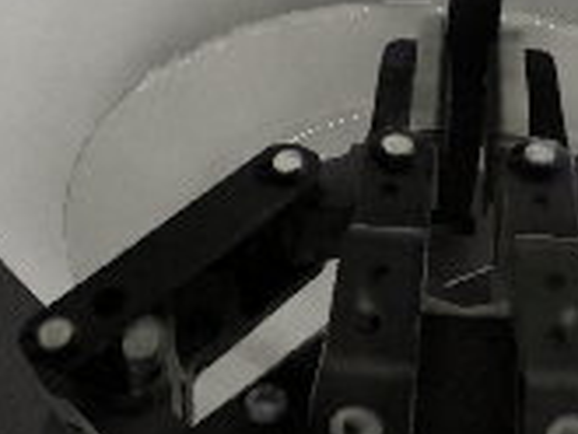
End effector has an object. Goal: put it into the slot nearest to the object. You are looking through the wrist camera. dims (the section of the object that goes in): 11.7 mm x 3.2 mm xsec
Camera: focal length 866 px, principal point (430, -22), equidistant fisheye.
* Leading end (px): (446, 219)
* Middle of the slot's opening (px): (445, 223)
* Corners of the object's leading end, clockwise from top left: (425, 214), (467, 215), (467, 225), (425, 224)
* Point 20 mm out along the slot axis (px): (454, 170)
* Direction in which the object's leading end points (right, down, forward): [-0.05, 0.71, 0.70]
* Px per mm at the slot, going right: 3.7
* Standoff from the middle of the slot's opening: 2 mm
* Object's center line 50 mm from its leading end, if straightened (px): (469, 71)
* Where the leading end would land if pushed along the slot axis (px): (445, 225)

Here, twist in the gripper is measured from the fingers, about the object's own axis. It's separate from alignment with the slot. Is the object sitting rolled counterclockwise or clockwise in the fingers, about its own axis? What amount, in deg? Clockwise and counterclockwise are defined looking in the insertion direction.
Counterclockwise, 2°

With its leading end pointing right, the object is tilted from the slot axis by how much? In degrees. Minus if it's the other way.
1

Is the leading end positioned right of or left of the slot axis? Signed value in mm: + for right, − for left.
0

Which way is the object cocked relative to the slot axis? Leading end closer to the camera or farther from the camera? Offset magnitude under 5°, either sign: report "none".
Farther

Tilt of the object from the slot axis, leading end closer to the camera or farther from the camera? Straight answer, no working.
Farther

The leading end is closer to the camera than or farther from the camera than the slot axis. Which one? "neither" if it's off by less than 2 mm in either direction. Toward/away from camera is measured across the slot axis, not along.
neither
